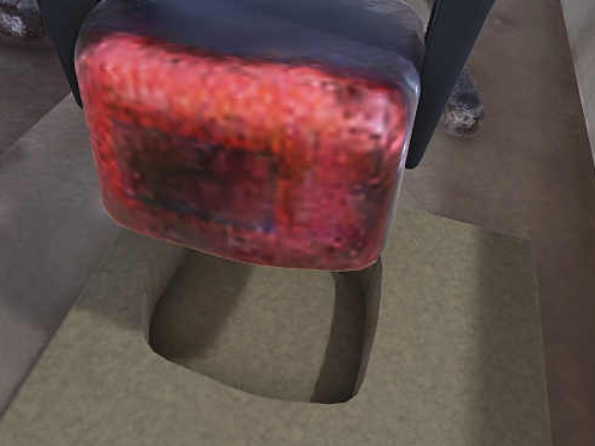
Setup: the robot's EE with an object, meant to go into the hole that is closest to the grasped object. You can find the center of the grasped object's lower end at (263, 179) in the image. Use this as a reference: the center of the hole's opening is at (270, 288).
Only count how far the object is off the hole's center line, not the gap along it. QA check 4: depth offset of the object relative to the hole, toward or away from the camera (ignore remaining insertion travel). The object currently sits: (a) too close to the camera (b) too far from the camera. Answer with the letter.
b
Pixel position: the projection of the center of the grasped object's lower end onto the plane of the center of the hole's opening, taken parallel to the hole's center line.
(252, 279)
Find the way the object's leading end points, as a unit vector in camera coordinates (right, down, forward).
[-0.08, 0.77, 0.63]
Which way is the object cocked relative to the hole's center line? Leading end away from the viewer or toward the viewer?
toward
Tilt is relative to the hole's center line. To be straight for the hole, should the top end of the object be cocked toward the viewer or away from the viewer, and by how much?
Toward the viewer, 9°
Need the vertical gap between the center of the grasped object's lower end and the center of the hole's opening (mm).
38
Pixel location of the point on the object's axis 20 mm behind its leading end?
(265, 96)
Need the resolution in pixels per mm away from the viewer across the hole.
3.0
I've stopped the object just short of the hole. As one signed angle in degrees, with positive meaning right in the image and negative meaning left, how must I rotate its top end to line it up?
4°
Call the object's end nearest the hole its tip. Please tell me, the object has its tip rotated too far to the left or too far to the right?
Too far to the right.
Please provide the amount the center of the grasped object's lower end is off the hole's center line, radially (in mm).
6
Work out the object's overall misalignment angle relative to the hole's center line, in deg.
10
